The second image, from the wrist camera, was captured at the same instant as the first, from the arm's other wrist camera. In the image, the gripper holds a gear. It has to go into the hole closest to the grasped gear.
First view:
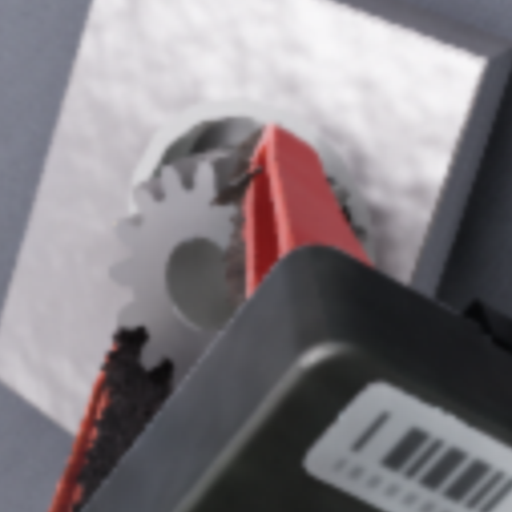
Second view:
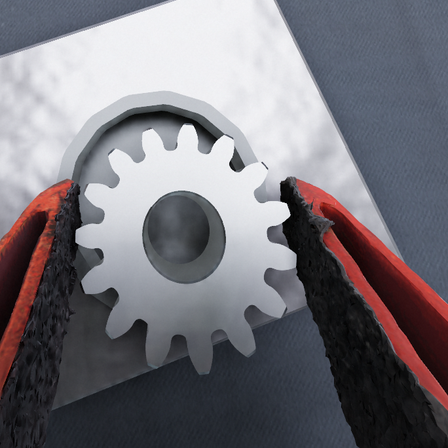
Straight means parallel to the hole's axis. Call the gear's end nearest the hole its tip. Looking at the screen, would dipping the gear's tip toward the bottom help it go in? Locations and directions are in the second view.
No

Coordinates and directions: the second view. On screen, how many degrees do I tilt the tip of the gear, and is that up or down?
5°, up

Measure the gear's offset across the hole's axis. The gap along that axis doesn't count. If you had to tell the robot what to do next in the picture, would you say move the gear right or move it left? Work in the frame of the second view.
I'd say move it left.

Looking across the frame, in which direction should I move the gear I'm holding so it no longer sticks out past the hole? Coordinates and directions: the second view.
To the left.

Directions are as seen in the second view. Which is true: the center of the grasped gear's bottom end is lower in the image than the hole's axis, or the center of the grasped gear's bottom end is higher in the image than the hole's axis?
lower
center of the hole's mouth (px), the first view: [242, 235]
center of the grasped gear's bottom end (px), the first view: [272, 249]
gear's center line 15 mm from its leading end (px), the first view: [232, 269]
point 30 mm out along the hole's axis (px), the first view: [168, 282]
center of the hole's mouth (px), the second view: [160, 197]
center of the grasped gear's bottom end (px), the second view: [178, 228]
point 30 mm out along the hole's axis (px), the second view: [165, 211]
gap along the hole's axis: 3.0 mm
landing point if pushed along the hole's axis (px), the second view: [177, 226]
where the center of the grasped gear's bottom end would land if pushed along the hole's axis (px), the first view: [278, 245]

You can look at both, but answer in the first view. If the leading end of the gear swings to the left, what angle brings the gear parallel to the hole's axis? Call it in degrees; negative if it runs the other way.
5
